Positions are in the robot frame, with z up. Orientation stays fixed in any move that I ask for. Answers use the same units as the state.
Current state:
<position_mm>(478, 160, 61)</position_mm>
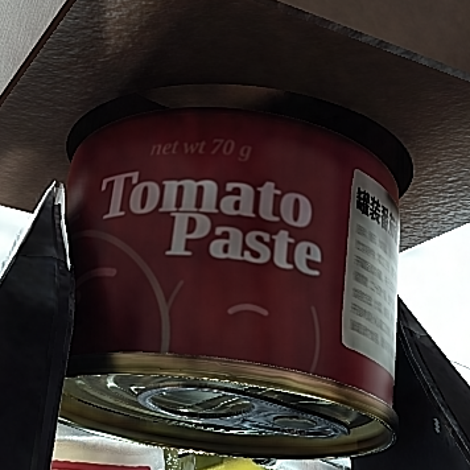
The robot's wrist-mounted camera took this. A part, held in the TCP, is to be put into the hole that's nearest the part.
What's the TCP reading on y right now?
160

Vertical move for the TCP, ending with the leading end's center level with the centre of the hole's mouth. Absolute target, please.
(478, 160, 57)
